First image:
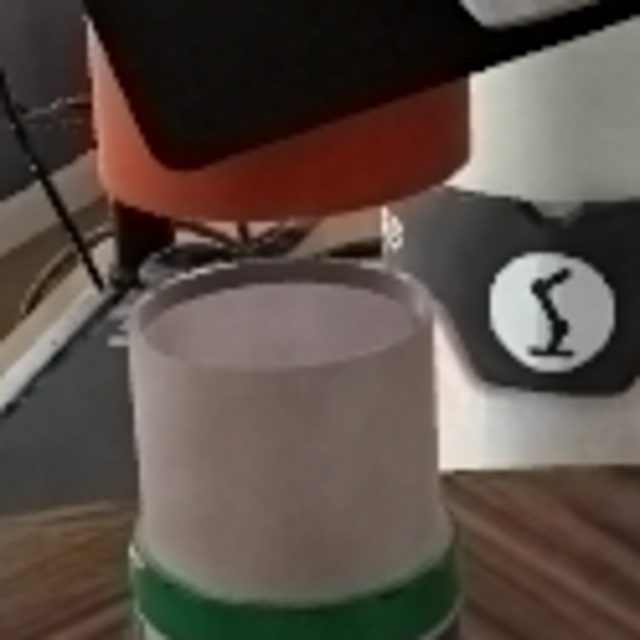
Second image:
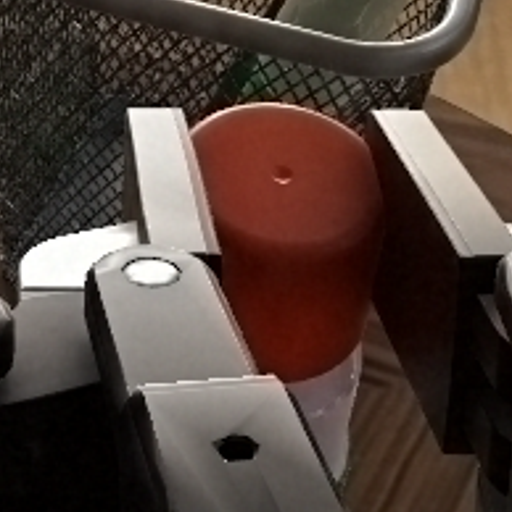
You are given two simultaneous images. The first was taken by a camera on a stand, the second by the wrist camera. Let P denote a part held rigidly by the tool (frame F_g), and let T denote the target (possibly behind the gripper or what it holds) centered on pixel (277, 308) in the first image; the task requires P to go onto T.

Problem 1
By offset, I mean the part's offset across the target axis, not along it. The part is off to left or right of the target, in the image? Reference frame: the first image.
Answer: Right
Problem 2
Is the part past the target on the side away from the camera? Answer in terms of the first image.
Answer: No
